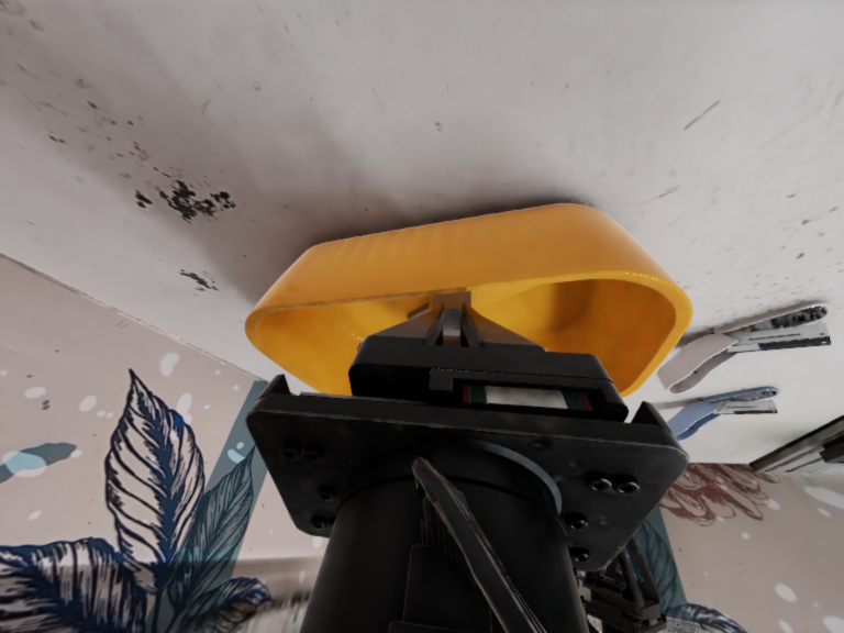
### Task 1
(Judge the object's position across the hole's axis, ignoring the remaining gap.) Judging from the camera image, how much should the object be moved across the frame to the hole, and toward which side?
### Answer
2 mm toward the left
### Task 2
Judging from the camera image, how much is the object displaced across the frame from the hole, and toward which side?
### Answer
2 mm toward the right
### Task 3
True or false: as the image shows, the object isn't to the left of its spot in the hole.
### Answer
True
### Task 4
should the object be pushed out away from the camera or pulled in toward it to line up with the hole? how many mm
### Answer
pushed out away from the camera, 3 mm
